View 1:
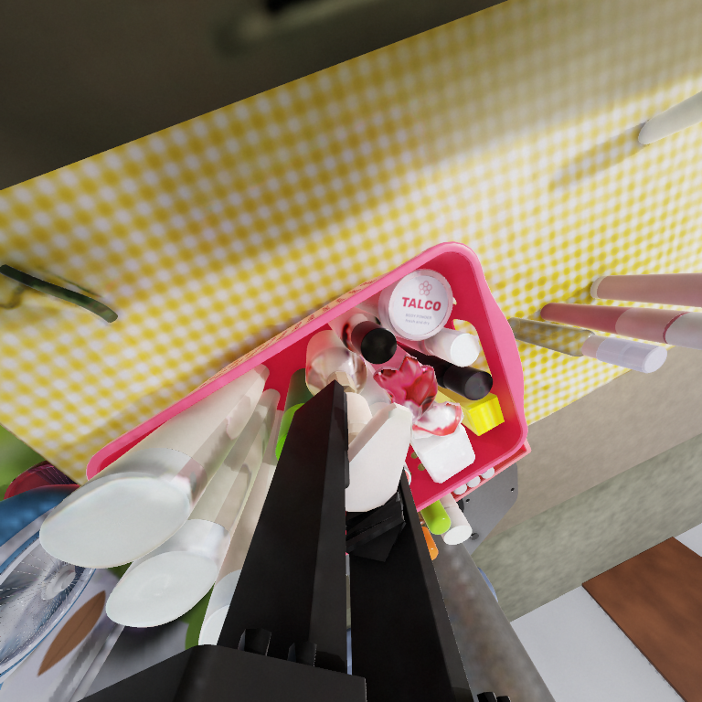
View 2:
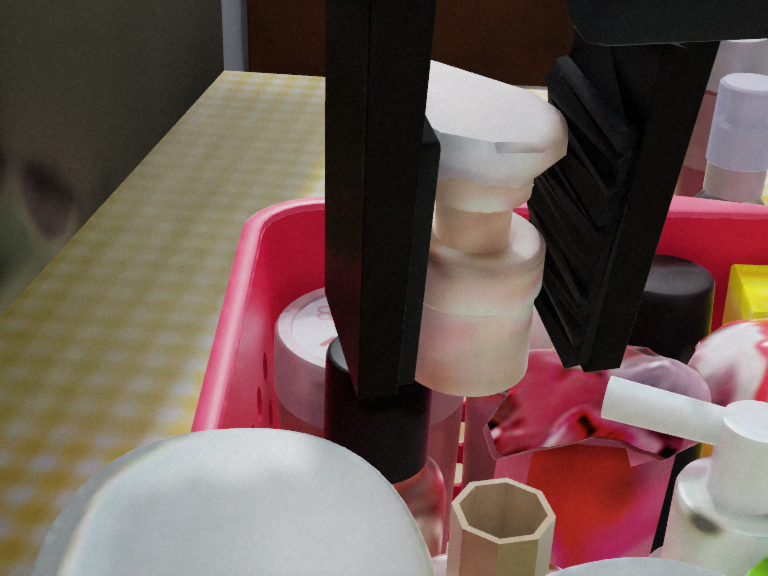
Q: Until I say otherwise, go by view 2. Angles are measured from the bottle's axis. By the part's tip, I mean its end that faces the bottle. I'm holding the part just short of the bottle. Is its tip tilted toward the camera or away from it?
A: Away from the camera.

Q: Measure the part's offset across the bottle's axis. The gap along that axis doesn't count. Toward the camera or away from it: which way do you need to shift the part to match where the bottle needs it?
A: Toward

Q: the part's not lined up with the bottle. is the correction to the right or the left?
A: to the right

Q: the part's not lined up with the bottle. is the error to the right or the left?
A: to the left

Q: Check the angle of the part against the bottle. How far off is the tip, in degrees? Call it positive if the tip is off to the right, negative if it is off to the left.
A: -3°
